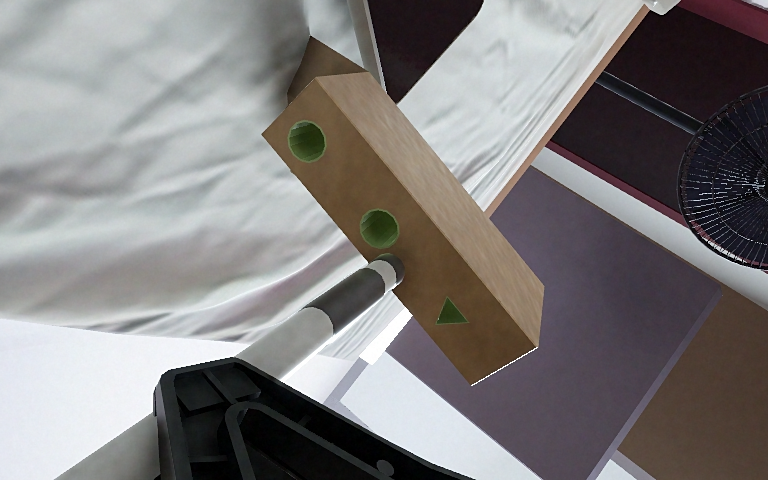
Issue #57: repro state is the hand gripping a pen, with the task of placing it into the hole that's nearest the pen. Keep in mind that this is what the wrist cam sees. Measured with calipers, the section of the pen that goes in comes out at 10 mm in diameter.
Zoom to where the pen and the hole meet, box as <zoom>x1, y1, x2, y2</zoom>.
<zoom>290, 210, 470, 390</zoom>
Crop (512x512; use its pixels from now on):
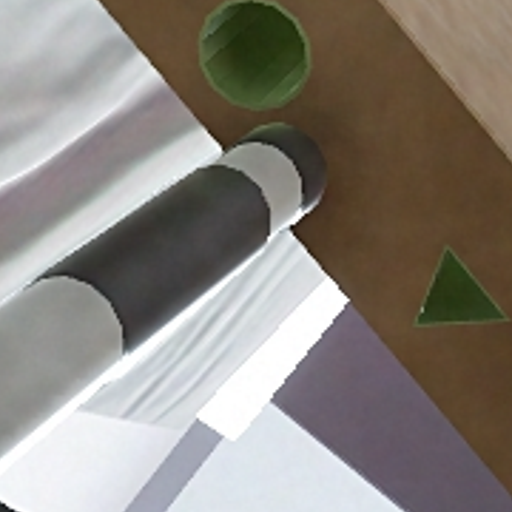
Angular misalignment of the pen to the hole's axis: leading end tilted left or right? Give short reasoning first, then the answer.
Leading end at [284, 167]
50 mm back along its center line: [49, 349]
If it were straight, that would be at [86, 407]
The difference has a component of 37.2 px left
At about 12.67 px/mm, that's 37.2 / 12.67 = 2.9 mm
Its rear end leans asin(2.9 / 50) = 3° that way, so its leading end points right
So: Right
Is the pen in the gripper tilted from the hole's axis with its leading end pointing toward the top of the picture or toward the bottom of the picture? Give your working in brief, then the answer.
Leading end at [284, 167]
50 mm back along its center line: [49, 349]
If it were straight, that would be at [86, 407]
The difference has a component of 50.9 px toward the top of the picture
At about 12.11 px/mm, that's 50.9 / 12.11 = 4.2 mm
Its rear end leans asin(4.2 / 50) = 5° that way, so its leading end points toward the bottom of the picture
So: Down
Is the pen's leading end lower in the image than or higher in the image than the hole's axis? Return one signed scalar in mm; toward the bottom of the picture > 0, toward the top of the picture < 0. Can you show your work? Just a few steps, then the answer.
Leading end at [284, 167], hole at [254, 53]
Gap along the axis ≈ 5.4 mm
Pushed straight in, it lands at [299, 149]
Its miss has a component of 90.7 px toward the bottom of the picture
Scale that way ≈ 9.01 px/mm
Offset = 90.7 / 9.01 = 10.1 mm
So: +10.1
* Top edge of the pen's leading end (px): [286, 120]
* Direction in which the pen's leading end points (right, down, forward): [0.35, -0.22, 0.91]
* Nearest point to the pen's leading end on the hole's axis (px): [237, 69]
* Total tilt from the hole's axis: 6°
